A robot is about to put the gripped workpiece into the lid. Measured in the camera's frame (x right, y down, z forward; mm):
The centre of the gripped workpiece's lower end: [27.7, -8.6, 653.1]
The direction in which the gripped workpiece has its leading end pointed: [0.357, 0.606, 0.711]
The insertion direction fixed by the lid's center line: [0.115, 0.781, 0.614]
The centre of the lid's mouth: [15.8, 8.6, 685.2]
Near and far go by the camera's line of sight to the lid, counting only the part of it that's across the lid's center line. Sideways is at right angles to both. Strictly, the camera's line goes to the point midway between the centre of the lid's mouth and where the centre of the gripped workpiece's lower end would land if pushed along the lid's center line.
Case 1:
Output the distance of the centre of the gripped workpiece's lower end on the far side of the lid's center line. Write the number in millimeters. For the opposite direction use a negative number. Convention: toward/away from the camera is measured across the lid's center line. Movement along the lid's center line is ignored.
-15.4
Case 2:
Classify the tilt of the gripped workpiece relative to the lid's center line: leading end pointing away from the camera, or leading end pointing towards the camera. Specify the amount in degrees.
away, 10 degrees
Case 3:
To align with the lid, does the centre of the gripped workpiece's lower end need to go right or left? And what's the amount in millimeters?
left, 14.9 mm
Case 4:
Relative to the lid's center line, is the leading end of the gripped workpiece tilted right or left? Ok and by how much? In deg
right, 15 degrees
